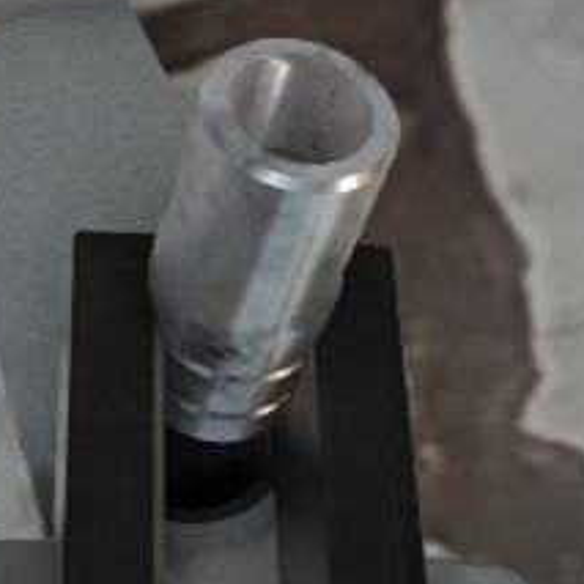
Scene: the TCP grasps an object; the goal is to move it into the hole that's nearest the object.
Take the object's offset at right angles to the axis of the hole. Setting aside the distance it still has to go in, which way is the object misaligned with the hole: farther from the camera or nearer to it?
Nearer

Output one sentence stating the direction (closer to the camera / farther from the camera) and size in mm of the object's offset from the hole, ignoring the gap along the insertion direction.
The object is 1.4 mm closer to the camera.

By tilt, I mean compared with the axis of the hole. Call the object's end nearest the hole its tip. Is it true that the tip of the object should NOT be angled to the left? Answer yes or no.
yes

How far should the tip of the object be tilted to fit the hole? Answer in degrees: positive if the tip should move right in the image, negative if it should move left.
+10.8°

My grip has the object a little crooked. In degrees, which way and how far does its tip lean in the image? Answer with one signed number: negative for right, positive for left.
10.8°

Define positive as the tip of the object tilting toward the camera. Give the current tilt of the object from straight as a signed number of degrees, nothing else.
-7.1

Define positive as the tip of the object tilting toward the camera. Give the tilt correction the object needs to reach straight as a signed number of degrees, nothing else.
7.1

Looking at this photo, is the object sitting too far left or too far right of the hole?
It's sitting too far right.
